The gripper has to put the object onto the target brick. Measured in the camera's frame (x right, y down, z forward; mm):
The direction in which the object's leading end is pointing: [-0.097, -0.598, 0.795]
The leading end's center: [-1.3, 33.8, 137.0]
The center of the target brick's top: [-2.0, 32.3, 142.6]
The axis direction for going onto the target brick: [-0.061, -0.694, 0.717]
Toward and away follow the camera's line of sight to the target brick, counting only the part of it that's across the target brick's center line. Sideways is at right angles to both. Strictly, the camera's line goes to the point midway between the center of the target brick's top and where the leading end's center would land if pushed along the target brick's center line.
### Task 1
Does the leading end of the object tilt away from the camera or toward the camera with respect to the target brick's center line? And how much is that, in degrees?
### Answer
Away, 7 degrees

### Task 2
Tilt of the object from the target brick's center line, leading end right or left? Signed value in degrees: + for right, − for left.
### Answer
-2

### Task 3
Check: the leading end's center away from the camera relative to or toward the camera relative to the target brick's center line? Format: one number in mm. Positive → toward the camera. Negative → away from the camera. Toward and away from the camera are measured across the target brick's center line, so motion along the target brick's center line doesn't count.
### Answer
2.8

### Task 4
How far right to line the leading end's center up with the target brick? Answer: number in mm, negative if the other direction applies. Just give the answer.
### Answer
-0.5
